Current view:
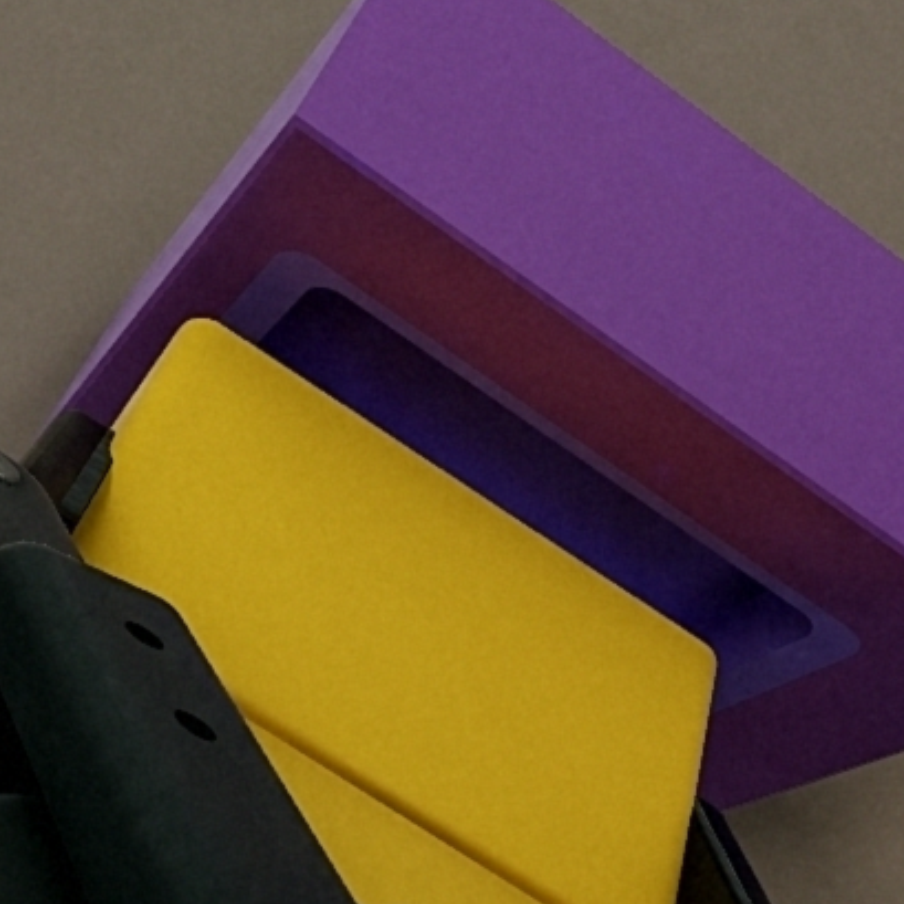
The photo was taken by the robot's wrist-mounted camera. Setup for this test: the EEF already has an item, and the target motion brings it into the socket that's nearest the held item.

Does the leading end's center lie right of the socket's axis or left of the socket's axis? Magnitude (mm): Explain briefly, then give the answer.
Leading end at (387, 574), socket at (501, 511)
Gap along the axis ≈ 14.8 mm
Pushed straight in, it lands at (441, 463)
Its miss has a component of 74.7 px left
Scale that way ≈ 9.5 px/mm
Offset = 74.7 / 9.5 = 7.9 mm
=> 7.9 mm left
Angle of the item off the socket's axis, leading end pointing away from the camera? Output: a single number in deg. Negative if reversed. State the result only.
19
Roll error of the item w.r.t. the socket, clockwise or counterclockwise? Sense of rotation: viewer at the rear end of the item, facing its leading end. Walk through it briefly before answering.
Across its leading end, its midline runs from (125, 405) to (637, 736)
Matched to the socket, that would run from (131, 398) to (629, 743)
So it's rolled about 2° counterclockwise
=> counterclockwise
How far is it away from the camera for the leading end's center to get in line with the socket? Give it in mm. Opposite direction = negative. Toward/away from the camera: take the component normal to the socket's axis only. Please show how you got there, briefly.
Leading end at (387, 574), socket at (501, 511)
Gap along the axis ≈ 14.8 mm
Pushed straight in, it lands at (441, 463)
Its miss has a component of 17.9 px toward the camera
Scale that way ≈ 5.06 px/mm
Offset = 17.9 / 5.06 = 3.5 mm
=> 3.5
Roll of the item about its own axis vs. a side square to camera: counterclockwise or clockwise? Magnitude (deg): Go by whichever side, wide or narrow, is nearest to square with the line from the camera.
16 degrees clockwise
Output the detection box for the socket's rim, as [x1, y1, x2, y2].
[201, 277, 825, 704]
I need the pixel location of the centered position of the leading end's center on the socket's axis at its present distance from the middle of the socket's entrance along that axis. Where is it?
(450, 623)
